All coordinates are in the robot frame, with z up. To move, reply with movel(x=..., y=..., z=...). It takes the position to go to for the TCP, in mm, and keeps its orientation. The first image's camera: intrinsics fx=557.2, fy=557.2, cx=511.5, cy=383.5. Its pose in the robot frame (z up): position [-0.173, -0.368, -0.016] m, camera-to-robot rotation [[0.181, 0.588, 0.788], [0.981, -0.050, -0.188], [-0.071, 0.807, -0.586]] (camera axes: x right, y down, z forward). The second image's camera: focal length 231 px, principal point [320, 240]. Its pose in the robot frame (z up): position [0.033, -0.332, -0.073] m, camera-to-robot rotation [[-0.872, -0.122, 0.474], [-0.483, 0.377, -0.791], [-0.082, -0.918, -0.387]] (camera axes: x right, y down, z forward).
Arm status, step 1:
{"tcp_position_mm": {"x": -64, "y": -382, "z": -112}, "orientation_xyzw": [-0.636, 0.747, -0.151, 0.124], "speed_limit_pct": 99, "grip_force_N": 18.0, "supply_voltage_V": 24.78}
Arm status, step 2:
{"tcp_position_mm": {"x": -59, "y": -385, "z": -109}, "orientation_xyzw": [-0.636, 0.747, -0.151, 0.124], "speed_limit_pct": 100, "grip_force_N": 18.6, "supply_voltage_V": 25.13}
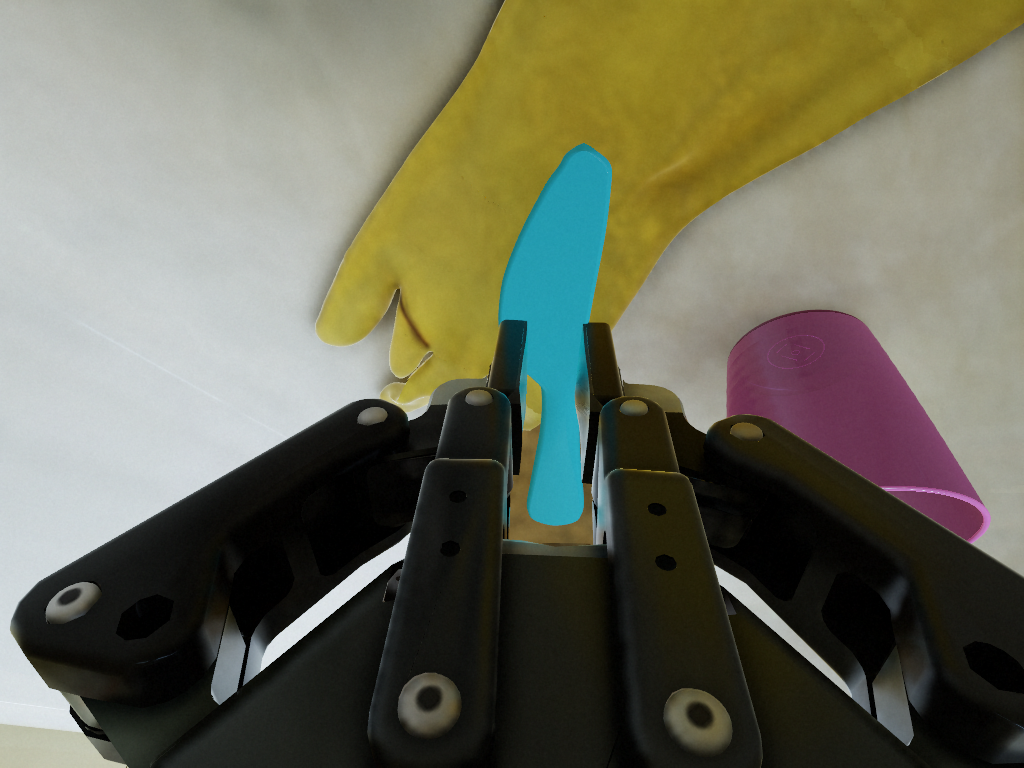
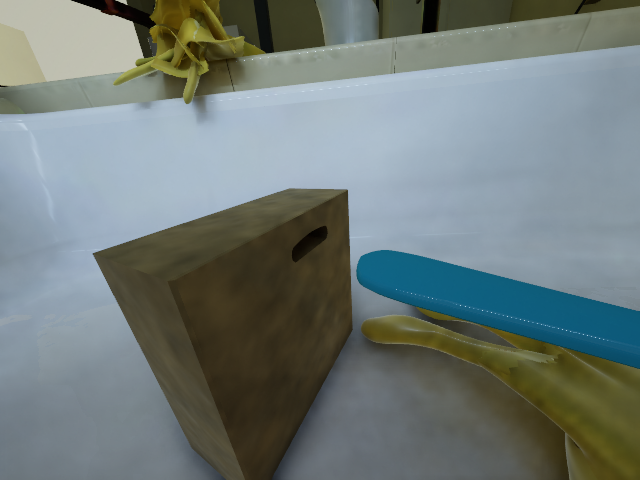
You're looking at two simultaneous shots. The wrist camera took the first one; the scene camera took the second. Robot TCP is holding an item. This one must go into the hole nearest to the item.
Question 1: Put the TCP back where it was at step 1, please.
movel(x=-64, y=-382, z=-112)

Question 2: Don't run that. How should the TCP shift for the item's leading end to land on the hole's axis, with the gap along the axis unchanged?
movel(x=-59, y=-382, z=-102)
